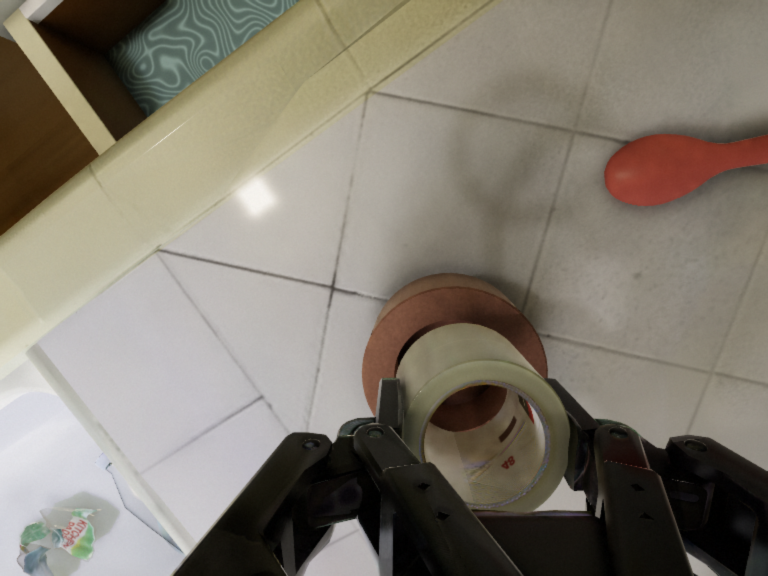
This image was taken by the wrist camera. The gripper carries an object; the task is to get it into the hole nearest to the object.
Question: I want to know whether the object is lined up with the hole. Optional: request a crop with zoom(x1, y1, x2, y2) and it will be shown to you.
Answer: zoom(270, 190, 560, 480)
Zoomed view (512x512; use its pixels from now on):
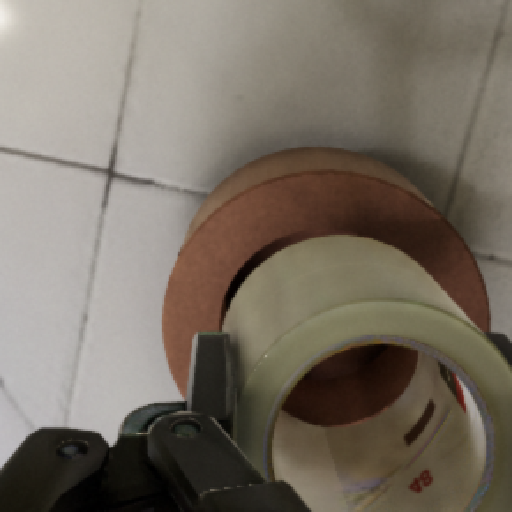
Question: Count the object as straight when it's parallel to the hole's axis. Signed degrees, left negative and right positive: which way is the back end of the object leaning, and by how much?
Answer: +3.8°
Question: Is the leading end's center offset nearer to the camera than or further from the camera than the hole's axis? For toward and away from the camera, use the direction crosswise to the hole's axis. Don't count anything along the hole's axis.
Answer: nearer
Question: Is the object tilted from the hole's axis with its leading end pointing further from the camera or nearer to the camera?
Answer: further
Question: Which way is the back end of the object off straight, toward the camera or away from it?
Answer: Toward the camera, by 1.7°.
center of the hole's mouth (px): [323, 330]
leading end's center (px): [337, 349]
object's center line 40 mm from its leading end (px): [369, 429]
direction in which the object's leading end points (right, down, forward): [0.02, -0.14, 0.99]
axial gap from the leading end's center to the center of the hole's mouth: 24.2 mm
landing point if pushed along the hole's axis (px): [328, 312]
